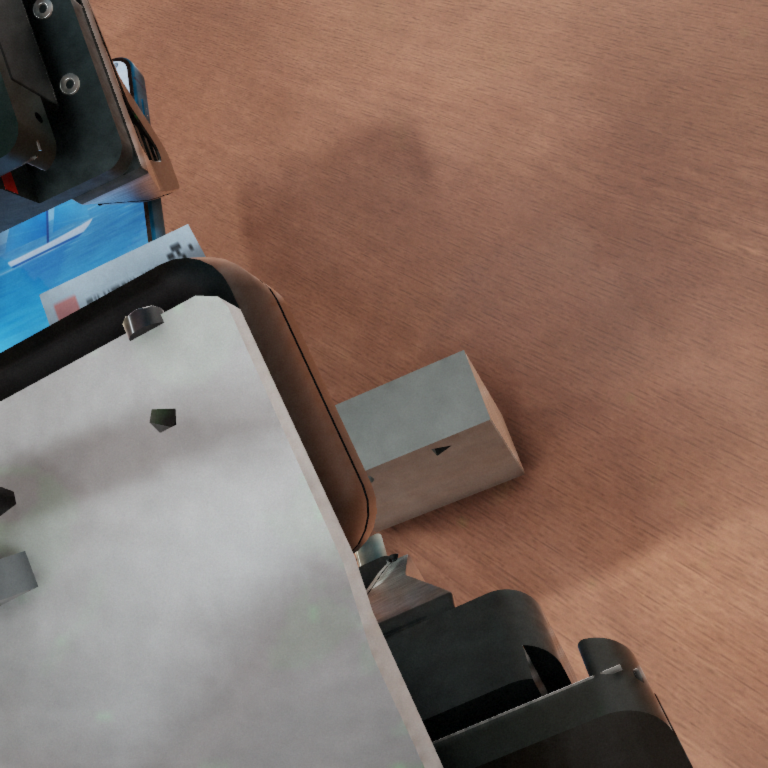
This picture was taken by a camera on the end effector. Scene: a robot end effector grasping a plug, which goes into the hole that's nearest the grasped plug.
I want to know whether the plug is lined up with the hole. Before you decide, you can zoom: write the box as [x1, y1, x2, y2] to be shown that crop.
[290, 450, 470, 630]
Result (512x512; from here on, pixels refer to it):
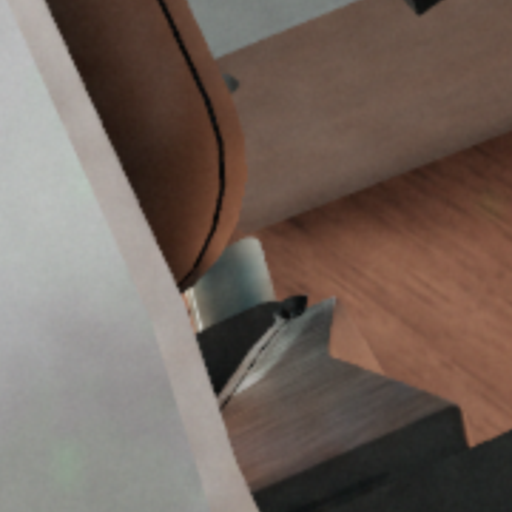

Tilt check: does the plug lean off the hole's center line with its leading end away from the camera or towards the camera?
Away

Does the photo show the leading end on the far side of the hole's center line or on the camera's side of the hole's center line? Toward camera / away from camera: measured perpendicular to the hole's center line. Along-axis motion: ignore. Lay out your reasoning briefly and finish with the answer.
Leading end at [219, 255], hole at [180, 100]
Gap along the axis ≈ 15.4 mm
Pushed straight in, it lands at [179, 109]
Its miss has a component of 8.3 px away from the camera
Scale that way ≈ 3.7 px/mm
Offset = 8.3 / 3.7 = 2.2 mm
Answer: Far side
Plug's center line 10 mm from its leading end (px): [244, 347]
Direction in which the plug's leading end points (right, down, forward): [-0.25, -0.72, 0.65]
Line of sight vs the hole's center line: 69°
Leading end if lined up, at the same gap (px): [221, 247]
